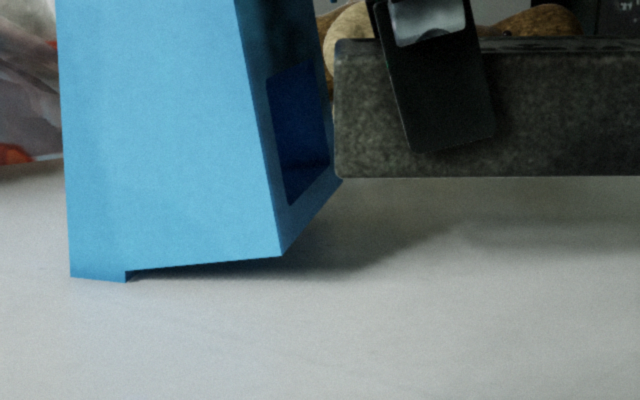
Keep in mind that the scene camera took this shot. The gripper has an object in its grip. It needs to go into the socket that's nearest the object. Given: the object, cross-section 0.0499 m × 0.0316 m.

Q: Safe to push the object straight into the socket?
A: No. Tilt the object's rear end 7 deg toward the top of the picture and 13 deg nearer to the camera, pivoting on its leading end. Move the object 5 mm toward the bottom of the picture and 1 mm further from the camera. Then push it straight in.
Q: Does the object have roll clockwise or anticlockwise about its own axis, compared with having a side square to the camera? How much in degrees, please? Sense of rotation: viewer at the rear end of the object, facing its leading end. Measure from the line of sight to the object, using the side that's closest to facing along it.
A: anticlockwise, 9 deg
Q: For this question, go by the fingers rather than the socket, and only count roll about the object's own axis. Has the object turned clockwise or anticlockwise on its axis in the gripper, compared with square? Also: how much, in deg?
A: 0 deg
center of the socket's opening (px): (301, 126)
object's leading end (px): (334, 103)
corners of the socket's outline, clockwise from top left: (264, 79), (312, 57), (330, 163), (288, 208)
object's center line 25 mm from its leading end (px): (425, 102)
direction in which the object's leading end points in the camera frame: [-1.00, 0.01, 0.03]
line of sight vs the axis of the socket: 74 deg
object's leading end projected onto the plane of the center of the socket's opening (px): (297, 108)
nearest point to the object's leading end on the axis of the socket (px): (338, 121)
